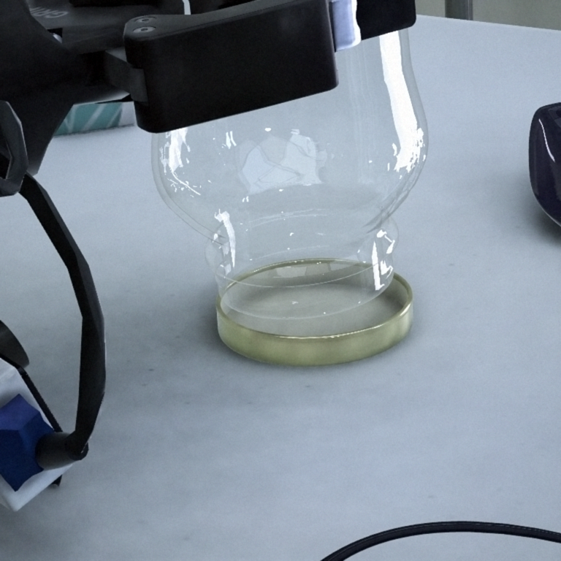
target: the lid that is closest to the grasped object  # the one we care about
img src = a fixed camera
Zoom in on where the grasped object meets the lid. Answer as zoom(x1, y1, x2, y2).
zoom(110, 90, 430, 410)
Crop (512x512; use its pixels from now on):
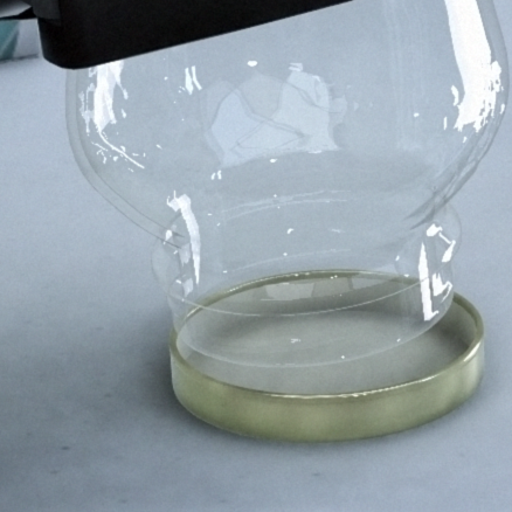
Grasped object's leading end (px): (313, 308)
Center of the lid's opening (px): (326, 330)
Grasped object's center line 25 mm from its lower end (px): (300, 197)
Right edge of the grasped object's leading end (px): (454, 293)
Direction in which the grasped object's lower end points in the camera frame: [0.12, 0.91, 0.40]
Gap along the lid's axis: 6 mm
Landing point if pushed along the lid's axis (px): (315, 334)
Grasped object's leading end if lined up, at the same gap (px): (324, 304)

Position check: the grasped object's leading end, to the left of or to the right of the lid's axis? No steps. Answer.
Left

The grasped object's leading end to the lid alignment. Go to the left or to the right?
Right

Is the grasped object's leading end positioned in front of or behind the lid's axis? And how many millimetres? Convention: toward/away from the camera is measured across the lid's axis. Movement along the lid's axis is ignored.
2 mm in front

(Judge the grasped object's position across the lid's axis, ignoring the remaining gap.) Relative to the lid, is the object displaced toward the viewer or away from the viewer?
Toward the viewer

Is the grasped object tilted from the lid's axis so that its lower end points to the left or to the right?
Right

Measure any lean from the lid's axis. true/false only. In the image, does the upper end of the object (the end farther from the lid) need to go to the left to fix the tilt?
false
